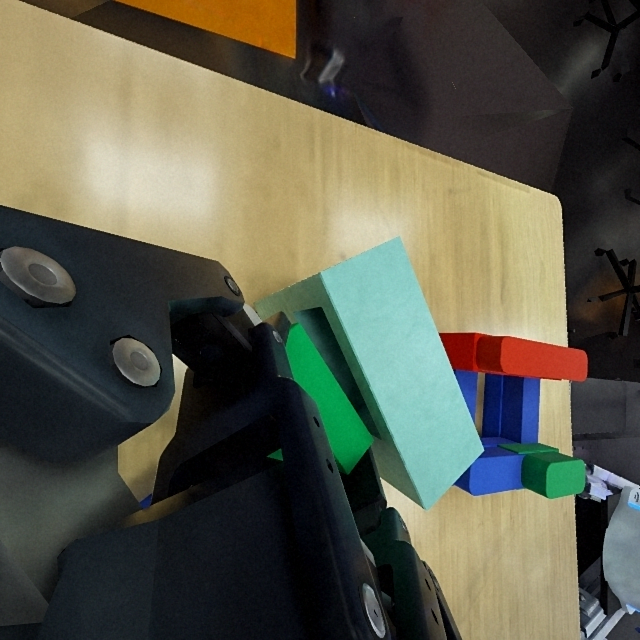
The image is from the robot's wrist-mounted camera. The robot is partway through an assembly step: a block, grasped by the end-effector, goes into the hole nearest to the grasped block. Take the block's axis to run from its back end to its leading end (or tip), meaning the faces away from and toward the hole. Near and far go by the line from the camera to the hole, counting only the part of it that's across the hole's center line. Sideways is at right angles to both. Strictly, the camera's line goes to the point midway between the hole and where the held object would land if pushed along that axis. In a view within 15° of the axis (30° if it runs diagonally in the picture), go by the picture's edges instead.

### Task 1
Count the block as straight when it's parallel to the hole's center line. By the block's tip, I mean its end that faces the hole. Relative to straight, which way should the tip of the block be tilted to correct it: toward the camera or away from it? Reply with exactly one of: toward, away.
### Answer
toward

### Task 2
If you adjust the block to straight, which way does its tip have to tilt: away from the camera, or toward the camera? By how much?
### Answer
Toward the camera, 7 degrees

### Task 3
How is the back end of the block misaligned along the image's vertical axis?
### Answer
Tilted down

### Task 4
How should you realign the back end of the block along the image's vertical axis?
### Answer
Tilt it up

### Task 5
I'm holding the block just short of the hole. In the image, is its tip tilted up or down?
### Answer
Up
